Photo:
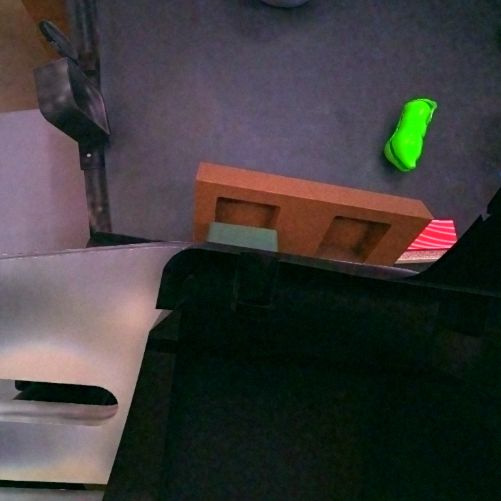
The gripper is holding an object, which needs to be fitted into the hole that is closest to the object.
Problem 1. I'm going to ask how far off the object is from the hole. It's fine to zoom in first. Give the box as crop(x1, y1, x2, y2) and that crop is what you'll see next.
crop(190, 170, 310, 290)
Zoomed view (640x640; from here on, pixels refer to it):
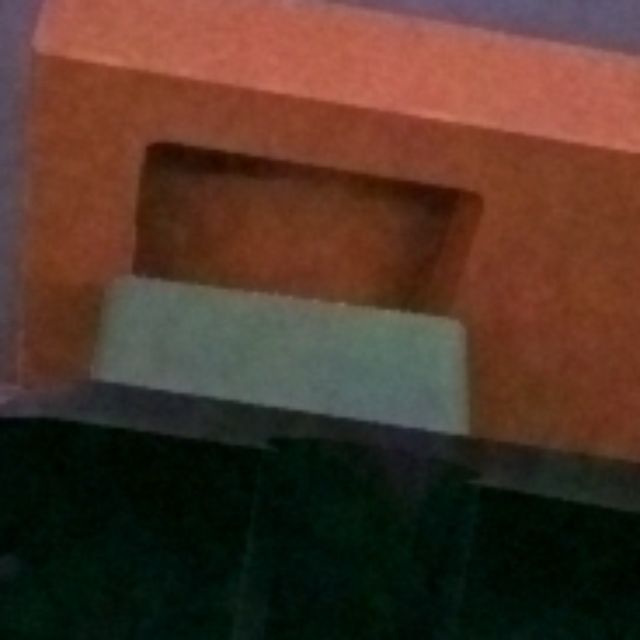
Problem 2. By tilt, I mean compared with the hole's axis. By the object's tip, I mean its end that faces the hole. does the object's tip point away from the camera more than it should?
no
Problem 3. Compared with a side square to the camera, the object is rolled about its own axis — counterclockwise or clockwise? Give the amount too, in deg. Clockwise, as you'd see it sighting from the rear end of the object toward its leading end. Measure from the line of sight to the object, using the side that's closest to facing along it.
4° clockwise
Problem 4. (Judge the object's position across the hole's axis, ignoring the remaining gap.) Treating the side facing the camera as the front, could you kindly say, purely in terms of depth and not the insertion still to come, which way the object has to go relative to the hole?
Toward the front
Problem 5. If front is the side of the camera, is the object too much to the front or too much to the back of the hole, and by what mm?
Too much to the back, 2 mm.
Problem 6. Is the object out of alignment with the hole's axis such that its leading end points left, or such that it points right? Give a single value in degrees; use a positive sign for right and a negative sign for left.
+1
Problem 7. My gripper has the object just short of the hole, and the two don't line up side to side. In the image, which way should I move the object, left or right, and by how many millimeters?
Right, 2 mm
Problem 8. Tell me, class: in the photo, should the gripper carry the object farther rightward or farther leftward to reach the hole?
It should carry it farther rightward.
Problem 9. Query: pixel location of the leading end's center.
(269, 407)
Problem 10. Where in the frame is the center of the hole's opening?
(289, 297)
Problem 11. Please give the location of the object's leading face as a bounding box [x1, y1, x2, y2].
[97, 270, 470, 519]
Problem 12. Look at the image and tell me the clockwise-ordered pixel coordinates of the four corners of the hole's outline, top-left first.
(143, 138), (489, 193), (410, 428), (115, 388)
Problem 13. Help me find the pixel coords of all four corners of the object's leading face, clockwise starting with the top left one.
(107, 270), (470, 317), (400, 519), (97, 484)
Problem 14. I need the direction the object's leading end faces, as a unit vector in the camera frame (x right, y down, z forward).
[0.04, -0.79, 0.62]
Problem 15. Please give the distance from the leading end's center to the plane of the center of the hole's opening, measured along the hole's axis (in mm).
17
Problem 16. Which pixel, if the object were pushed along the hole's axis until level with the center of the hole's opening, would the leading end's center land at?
(273, 309)
